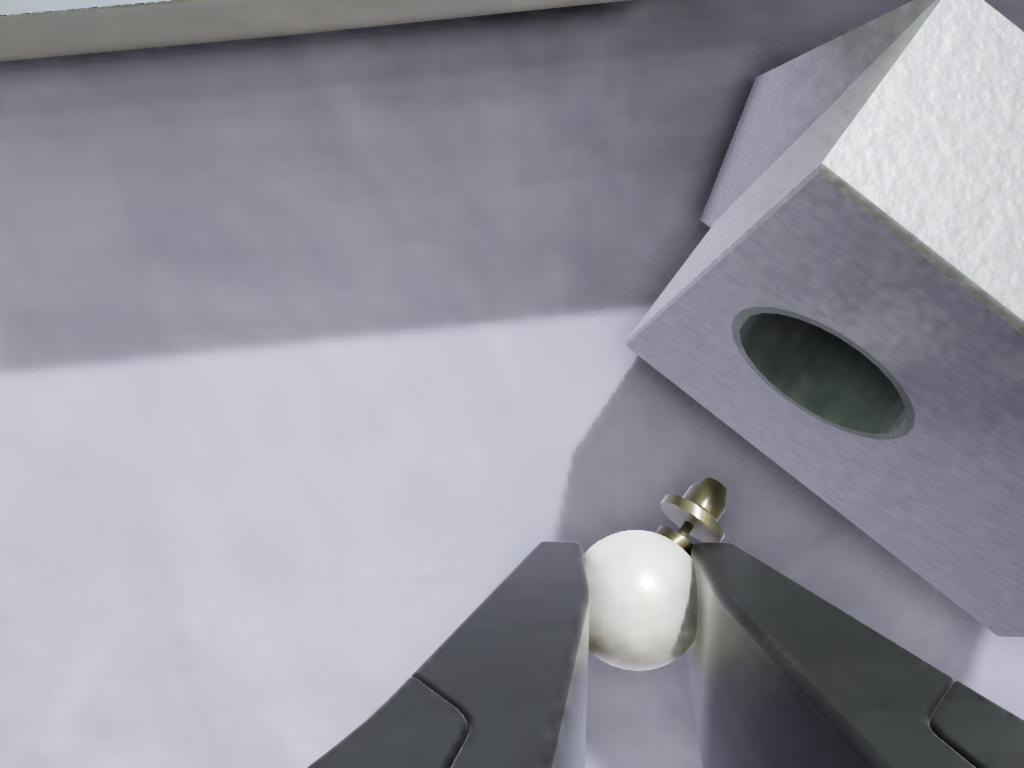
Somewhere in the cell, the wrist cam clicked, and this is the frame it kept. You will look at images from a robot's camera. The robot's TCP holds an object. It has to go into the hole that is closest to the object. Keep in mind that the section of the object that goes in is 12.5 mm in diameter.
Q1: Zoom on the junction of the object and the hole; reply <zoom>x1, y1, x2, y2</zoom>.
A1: <zoom>480, 200, 1000, 720</zoom>
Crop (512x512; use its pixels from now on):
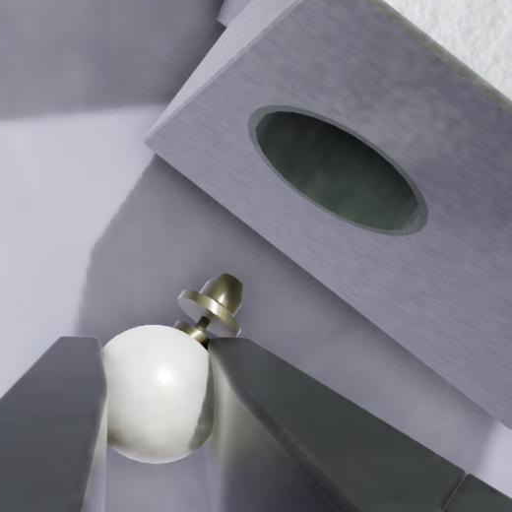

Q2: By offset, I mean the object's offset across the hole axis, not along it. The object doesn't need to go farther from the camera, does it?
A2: No, it doesn't.

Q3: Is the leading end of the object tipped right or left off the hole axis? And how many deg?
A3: 0°

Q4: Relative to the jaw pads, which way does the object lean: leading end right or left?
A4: right

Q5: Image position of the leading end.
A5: (234, 279)

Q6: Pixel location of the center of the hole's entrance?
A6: (334, 172)

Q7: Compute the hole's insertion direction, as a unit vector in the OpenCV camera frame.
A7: [0.59, -0.76, 0.26]

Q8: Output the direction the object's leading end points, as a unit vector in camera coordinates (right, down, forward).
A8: [0.60, -0.76, 0.27]

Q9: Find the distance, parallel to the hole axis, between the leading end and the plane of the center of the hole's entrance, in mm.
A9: 11.2 mm

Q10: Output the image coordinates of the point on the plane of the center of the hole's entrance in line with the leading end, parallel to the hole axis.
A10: (294, 192)

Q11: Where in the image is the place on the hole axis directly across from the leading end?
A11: (270, 265)
